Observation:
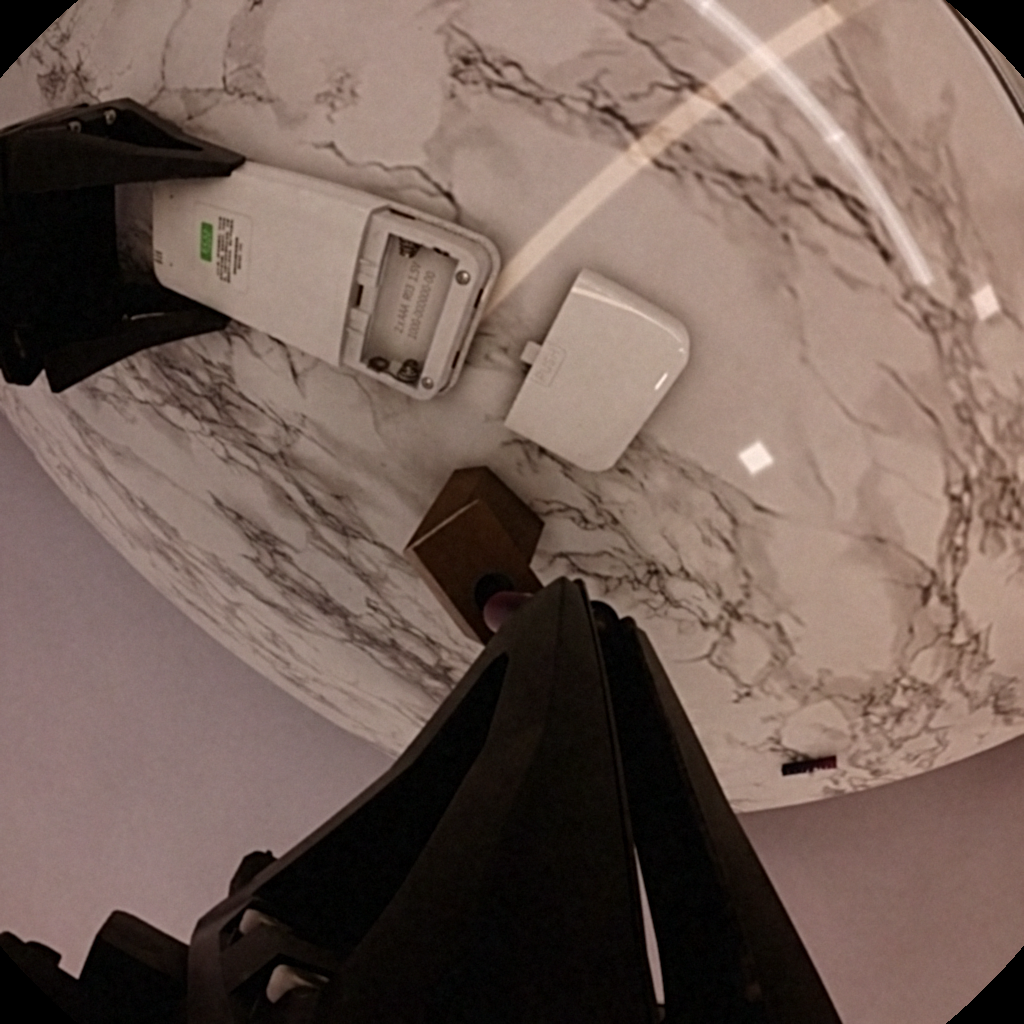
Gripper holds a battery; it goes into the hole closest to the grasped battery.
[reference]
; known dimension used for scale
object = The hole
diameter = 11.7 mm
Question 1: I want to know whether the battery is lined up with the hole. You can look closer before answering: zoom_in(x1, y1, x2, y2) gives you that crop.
zoom_in(420, 550, 550, 680)
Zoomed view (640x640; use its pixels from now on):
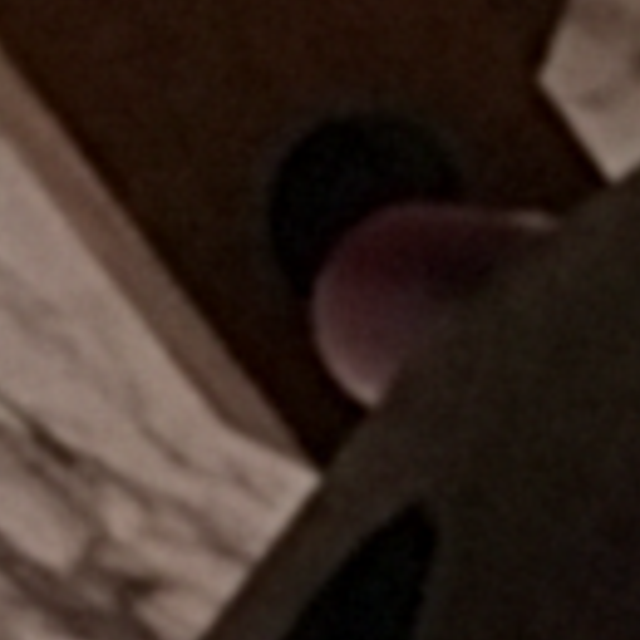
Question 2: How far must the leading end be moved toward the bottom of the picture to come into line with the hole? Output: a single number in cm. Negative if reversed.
-0.4
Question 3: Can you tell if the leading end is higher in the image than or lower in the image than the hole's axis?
Lower
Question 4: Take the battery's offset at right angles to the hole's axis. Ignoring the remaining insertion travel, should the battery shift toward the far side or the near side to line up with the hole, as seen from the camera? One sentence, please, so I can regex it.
It should shift toward the far side.
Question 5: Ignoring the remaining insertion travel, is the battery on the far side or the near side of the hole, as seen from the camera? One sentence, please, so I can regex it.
It is on the near side.
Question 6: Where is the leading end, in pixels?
(408, 307)
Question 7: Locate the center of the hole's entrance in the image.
(369, 217)
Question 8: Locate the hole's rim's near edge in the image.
(271, 197)
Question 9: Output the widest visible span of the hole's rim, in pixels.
207 px
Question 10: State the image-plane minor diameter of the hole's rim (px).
196 px
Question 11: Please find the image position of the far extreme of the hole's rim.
(465, 235)
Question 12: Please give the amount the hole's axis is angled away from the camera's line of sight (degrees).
18°
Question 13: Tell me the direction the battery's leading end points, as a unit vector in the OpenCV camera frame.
[-0.35, 0.12, 0.93]
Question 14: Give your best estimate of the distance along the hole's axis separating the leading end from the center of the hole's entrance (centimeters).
1.7 cm
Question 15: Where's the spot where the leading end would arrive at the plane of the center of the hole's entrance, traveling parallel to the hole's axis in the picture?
(312, 283)
